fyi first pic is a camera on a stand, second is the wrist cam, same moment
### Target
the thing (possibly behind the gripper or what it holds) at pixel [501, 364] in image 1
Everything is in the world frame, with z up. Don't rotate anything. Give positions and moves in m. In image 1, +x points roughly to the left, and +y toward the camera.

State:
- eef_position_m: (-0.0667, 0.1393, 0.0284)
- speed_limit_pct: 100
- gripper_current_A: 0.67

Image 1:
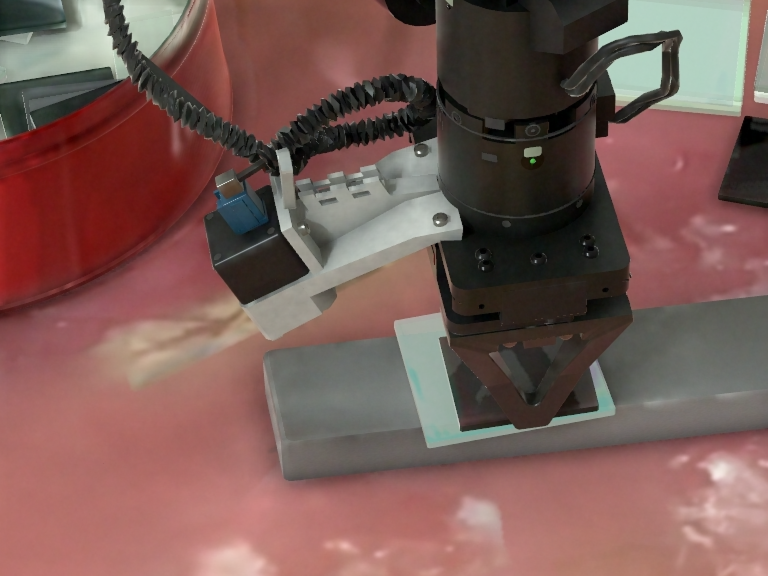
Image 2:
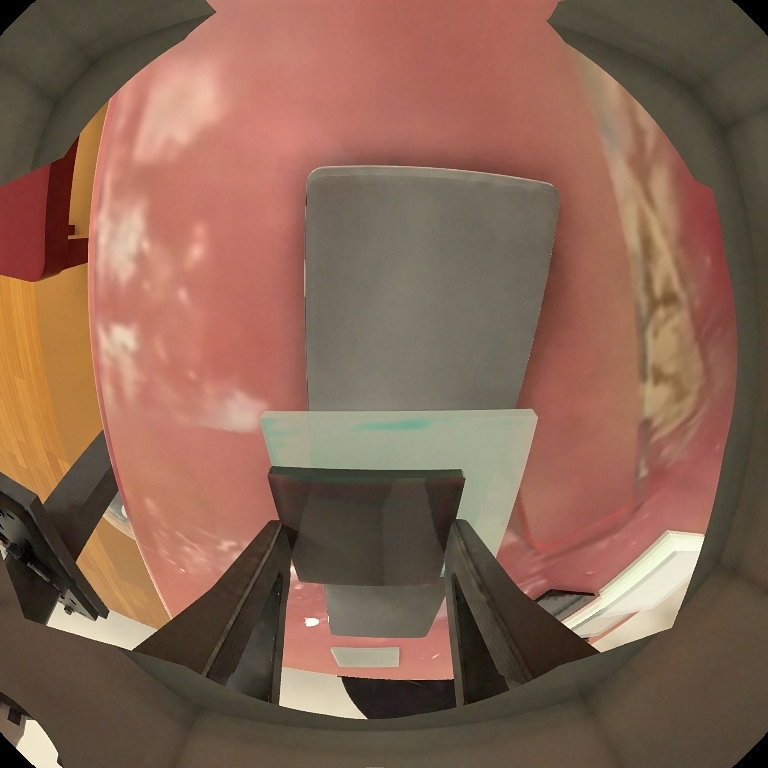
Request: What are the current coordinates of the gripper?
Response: (-0.0667, 0.1393, 0.0284)

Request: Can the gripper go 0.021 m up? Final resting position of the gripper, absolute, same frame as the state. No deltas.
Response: (-0.0667, 0.1393, 0.0494)

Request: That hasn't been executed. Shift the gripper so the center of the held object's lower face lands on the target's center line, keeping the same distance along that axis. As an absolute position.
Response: (-0.0597, 0.1303, 0.0284)

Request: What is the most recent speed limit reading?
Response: 100%
